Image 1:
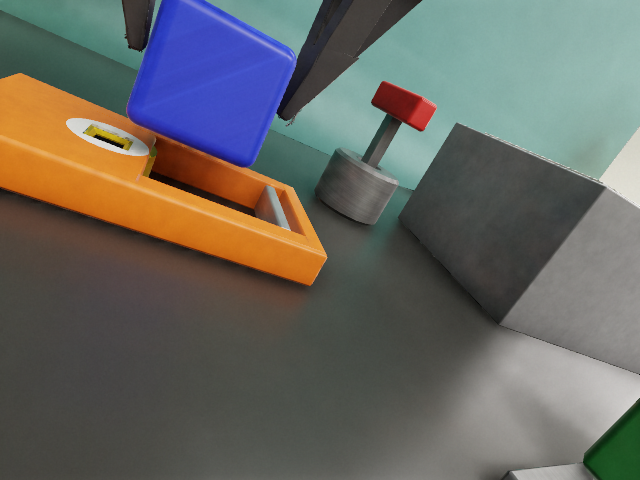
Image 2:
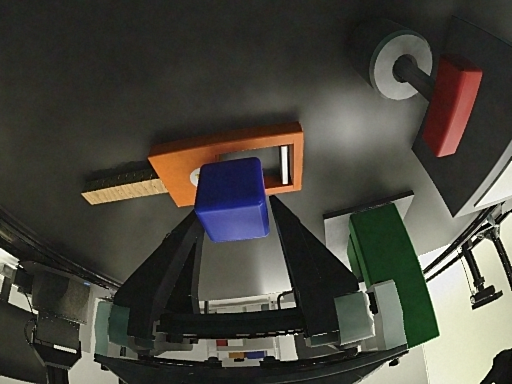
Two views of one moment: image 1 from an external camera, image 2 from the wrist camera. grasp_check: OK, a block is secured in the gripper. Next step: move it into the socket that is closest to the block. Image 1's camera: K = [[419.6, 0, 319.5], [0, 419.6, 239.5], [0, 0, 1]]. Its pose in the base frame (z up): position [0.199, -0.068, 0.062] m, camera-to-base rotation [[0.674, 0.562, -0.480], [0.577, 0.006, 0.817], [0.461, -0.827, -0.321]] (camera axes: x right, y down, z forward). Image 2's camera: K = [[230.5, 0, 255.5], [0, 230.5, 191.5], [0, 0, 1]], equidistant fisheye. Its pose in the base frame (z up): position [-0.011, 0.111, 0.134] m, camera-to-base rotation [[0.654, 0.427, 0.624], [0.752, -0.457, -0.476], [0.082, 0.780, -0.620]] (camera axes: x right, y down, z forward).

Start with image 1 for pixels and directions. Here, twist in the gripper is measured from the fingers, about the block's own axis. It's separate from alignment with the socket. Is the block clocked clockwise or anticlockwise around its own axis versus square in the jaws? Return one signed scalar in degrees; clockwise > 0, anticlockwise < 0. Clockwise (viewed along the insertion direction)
1

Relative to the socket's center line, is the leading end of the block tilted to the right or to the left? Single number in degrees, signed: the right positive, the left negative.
1

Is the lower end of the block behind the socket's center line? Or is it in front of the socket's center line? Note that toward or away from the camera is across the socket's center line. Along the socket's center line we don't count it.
Behind

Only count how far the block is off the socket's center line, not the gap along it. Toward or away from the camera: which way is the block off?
Away from the camera

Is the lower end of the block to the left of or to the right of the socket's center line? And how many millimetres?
Left, 17.3 mm

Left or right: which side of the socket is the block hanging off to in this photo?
left

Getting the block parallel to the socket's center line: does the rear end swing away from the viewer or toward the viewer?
Toward

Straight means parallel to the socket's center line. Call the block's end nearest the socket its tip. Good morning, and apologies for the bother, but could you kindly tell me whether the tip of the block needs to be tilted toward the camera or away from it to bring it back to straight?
Away
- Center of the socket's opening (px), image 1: [226, 183]
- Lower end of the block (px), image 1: [190, 138]
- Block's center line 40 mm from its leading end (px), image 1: [233, 24]
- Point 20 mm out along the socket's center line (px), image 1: [249, 133]
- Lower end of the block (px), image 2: [234, 178]
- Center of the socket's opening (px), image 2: [257, 171]
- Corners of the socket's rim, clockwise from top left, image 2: [214, 155], [293, 143], [293, 185], [227, 194]
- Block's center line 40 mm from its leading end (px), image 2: [234, 224]
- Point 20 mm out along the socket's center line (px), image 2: [259, 191]
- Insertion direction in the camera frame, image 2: [-0.08, -0.78, 0.62]
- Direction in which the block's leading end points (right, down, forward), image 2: [-0.06, -0.73, 0.68]
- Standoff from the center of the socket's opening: 8.9 mm
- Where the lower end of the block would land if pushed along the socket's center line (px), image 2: [234, 169]
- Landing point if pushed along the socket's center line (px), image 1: [181, 160]
